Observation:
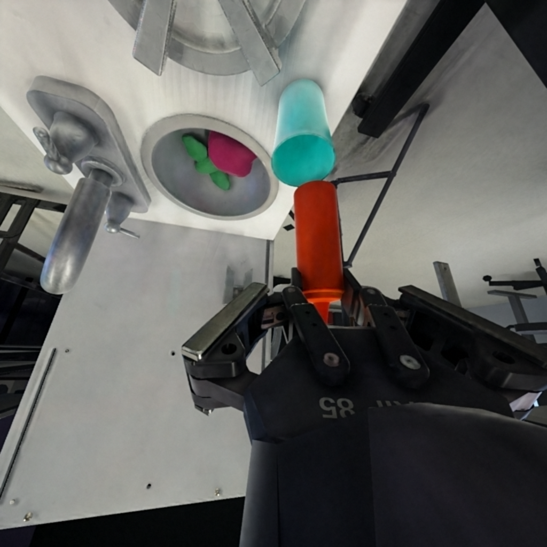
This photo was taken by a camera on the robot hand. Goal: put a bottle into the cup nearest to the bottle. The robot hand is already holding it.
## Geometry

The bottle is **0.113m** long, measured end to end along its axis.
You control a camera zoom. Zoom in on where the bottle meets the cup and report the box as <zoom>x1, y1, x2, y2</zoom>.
<zoom>170, 120, 460, 410</zoom>
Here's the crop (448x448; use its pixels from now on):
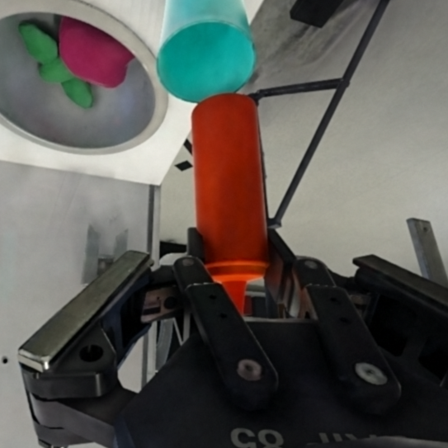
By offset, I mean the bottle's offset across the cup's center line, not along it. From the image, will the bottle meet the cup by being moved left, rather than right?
Yes
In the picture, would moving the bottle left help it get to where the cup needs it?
Yes
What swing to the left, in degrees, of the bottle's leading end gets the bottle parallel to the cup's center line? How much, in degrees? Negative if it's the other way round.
-1
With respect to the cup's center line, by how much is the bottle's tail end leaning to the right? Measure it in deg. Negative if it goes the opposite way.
1
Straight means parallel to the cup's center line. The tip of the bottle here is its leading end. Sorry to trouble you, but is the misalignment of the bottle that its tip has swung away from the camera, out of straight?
No
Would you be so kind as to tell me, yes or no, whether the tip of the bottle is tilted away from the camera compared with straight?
No
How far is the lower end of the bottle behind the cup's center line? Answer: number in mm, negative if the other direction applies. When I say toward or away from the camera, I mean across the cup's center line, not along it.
26
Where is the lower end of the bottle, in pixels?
x=223, y=112
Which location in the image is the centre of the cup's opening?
x=205, y=67
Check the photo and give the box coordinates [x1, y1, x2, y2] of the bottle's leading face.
[190, 91, 256, 130]
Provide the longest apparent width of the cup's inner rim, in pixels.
96
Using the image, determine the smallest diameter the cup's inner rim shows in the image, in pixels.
78
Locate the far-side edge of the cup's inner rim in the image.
x=207, y=102
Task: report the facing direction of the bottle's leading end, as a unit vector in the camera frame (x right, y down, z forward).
[-0.01, -0.97, 0.23]
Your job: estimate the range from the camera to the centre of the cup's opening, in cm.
17.9 cm
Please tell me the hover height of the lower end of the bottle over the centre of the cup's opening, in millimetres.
6
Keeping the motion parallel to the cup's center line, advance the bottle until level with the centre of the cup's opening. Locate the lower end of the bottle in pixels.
x=222, y=103
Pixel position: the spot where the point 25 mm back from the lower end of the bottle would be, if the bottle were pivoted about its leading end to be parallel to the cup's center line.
x=224, y=150
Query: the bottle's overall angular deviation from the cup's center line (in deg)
7
